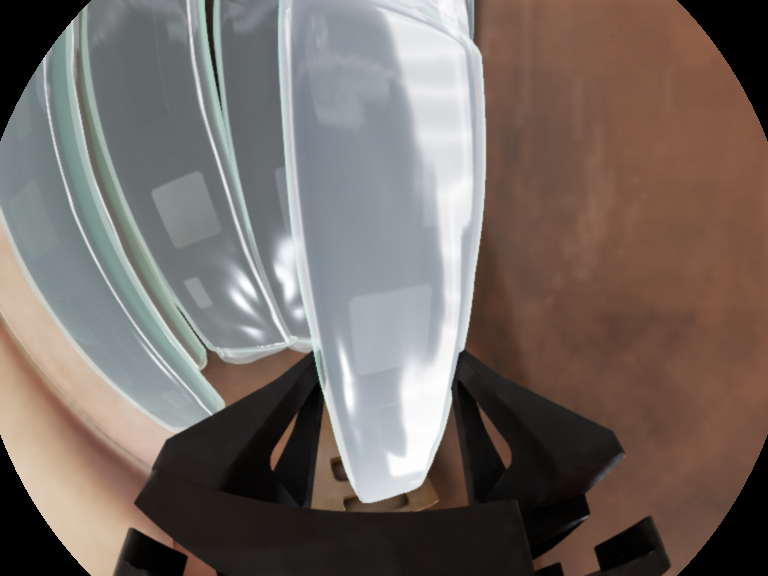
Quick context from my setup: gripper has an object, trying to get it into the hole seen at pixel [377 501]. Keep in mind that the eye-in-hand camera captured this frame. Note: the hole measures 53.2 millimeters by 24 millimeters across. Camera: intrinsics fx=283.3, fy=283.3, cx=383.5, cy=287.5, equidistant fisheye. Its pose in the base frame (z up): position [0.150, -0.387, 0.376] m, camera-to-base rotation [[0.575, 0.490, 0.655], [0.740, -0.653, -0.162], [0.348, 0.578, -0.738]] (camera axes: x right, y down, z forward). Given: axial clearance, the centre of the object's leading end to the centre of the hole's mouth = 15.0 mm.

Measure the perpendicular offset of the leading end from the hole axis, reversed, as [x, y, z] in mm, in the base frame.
[-8.0, -9.1, 7.8]
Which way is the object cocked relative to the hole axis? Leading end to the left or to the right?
right
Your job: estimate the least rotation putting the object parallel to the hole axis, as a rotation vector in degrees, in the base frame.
[6, 6, -1]
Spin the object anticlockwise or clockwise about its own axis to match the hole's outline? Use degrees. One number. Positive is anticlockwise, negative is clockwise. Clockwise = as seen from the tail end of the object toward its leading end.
+1
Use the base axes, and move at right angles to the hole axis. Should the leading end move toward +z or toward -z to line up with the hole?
+z
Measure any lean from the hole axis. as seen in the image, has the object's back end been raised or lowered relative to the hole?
it's been raised.
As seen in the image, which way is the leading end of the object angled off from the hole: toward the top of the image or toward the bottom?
bottom
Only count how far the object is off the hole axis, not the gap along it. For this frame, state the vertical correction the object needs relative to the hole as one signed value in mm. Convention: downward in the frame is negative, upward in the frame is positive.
-11.5 mm
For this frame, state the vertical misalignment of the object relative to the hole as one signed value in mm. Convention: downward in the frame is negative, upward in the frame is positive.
+11.5 mm
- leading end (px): x=389, y=484
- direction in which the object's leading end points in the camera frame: [0.02, 0.87, 0.49]
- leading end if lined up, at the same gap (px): x=377, y=498
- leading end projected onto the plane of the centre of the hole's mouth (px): x=387, y=488
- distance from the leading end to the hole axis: 14.4 mm
